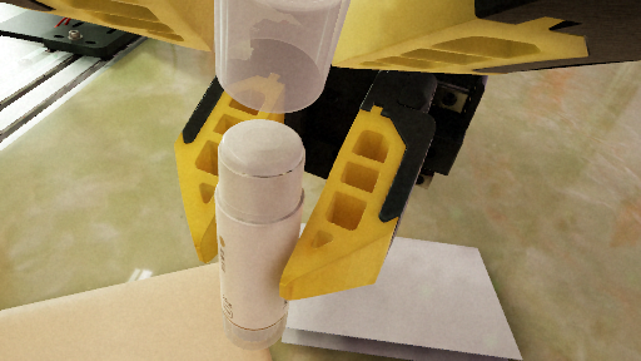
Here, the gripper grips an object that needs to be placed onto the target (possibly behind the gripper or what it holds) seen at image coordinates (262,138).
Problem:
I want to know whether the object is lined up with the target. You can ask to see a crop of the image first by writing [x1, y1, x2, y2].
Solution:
[110, 0, 400, 290]
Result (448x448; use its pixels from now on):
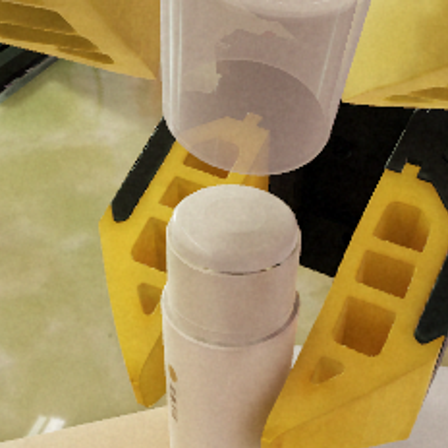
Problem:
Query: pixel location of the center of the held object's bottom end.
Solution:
(249, 112)
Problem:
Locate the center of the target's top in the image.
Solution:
(234, 214)
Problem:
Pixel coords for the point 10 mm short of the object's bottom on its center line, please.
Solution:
(256, 58)
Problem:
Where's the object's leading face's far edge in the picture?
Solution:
(251, 57)
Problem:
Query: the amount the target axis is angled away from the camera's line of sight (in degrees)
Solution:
54.1
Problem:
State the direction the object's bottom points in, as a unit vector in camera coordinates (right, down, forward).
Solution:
[-0.21, 0.53, 0.82]
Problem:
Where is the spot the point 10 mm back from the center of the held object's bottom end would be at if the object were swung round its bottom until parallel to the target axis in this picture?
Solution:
(251, 47)
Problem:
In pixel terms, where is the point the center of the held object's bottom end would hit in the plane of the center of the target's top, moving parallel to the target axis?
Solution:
(246, 199)
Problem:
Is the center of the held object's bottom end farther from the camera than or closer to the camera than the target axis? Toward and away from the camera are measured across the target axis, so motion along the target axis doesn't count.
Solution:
farther
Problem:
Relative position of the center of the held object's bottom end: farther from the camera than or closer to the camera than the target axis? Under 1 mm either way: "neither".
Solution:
farther
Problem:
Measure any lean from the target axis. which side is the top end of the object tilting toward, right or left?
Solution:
right
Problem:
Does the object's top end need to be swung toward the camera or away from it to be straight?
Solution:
The top end needs to be swung away from the camera.
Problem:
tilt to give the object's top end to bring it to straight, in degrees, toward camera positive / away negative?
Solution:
-16.1°
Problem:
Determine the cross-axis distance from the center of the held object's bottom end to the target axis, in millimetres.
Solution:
4.7
